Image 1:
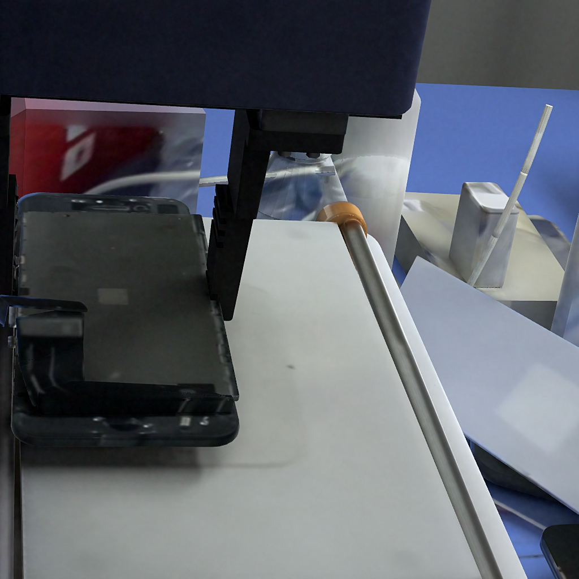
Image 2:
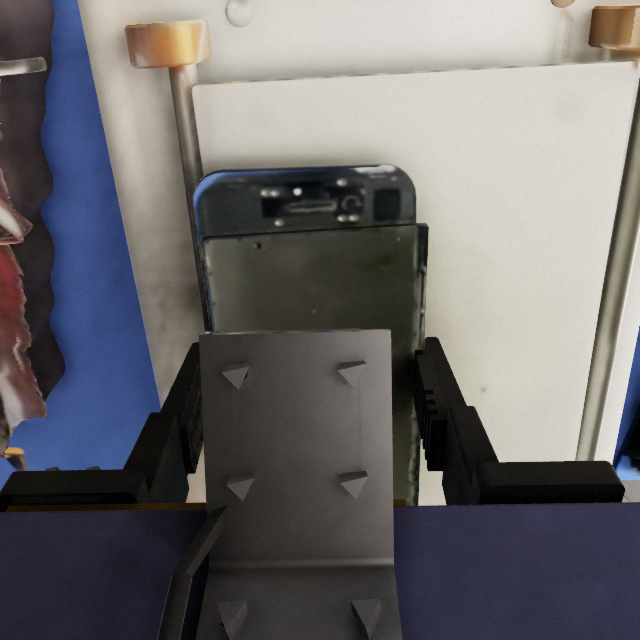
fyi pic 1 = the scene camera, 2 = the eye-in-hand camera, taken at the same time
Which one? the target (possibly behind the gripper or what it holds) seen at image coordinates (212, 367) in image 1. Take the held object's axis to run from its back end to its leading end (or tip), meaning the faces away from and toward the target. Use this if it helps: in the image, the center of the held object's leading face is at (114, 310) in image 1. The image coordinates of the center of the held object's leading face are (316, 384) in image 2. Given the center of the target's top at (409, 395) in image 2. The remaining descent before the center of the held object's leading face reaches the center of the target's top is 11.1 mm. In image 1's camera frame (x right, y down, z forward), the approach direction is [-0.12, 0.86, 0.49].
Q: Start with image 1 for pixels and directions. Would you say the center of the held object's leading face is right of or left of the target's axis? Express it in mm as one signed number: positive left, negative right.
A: 30.3
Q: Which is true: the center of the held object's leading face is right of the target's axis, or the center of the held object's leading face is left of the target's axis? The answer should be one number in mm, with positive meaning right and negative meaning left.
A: -30.3
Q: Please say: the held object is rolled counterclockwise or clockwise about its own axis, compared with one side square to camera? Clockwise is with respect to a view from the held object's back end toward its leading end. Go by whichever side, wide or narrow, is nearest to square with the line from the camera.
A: counterclockwise
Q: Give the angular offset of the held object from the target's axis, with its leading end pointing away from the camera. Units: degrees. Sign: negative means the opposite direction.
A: 2
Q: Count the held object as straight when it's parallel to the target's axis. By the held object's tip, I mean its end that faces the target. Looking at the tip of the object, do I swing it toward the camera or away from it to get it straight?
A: Toward
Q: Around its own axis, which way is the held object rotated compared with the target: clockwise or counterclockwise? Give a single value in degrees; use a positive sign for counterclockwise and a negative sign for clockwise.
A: -1
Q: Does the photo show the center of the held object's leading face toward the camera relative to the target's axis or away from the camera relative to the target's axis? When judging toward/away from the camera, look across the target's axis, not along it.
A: away
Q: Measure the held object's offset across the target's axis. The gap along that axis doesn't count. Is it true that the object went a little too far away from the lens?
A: Yes
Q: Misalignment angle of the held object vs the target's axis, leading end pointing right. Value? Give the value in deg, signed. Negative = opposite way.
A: 0
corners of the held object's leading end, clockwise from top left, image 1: (12, 200), (193, 206), (242, 449), (11, 448)
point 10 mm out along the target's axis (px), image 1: (215, 338)
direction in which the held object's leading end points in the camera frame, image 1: [-0.12, 0.85, 0.52]
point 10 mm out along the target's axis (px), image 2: (413, 414)
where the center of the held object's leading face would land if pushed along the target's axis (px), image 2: (317, 365)
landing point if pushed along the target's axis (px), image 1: (111, 342)
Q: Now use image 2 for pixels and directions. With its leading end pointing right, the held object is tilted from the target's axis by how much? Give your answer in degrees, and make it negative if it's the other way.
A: 0
